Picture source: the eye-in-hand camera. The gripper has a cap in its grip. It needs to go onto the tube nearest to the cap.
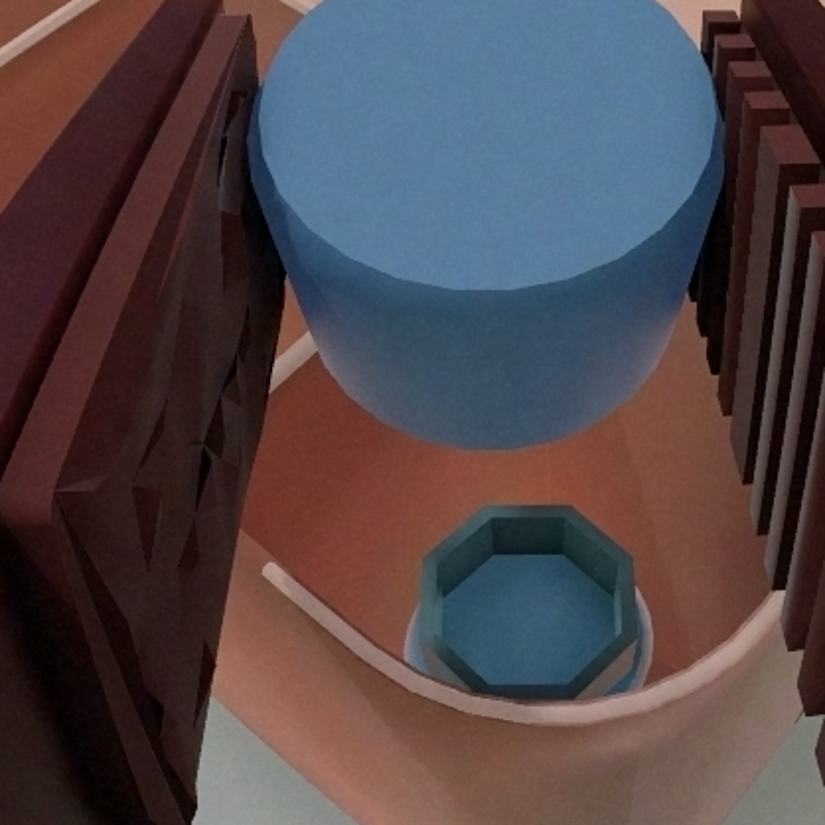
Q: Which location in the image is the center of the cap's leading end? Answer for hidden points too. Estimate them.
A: (491, 295)
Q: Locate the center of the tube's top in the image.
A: (528, 598)
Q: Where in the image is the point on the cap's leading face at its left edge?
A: (312, 300)
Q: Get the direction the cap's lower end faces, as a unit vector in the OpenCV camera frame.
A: [-0.02, 0.62, 0.79]
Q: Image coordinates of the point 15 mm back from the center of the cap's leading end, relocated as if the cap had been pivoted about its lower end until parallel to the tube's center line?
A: (483, 143)
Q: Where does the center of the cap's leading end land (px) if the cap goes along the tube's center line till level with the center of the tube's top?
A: (504, 519)
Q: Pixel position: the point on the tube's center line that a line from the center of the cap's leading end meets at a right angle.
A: (521, 391)
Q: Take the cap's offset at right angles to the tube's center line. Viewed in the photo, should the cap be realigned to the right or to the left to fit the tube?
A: Right
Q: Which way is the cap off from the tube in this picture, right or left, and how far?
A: Left, 1.8 mm
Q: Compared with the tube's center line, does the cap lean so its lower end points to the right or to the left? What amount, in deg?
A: 1° left
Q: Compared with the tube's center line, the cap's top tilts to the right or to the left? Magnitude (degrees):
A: 1° right
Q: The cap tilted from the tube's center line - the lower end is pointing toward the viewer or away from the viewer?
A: away
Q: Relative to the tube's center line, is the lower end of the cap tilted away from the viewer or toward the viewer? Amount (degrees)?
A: 6° away
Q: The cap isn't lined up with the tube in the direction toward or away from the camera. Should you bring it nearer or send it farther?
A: Nearer
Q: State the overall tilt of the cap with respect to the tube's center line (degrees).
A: 6
